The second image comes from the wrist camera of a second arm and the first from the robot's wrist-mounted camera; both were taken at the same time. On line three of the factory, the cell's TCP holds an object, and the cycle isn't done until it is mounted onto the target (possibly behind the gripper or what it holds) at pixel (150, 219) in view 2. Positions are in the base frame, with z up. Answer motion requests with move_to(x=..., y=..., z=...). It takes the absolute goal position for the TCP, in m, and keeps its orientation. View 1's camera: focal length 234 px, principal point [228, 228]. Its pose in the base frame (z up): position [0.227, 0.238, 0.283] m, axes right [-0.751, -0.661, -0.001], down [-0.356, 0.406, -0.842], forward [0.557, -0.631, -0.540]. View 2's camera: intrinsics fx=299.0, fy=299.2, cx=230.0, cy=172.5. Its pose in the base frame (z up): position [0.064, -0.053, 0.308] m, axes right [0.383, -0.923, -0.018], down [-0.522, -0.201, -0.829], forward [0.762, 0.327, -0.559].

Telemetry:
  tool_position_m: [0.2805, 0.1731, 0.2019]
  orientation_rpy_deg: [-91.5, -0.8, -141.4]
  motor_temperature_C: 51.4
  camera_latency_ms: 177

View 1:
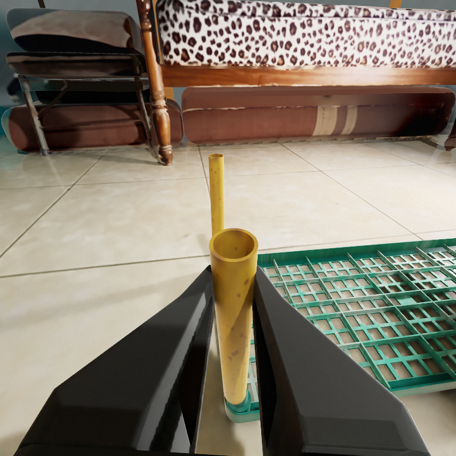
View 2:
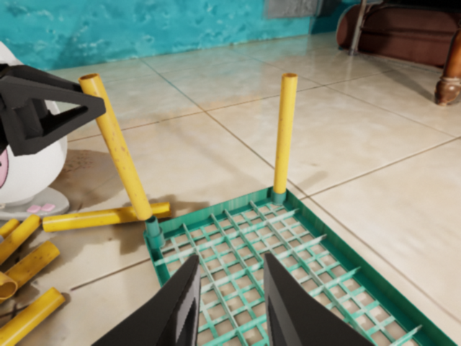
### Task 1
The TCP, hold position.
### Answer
move_to(x=0.2805, y=0.1731, z=0.2019)
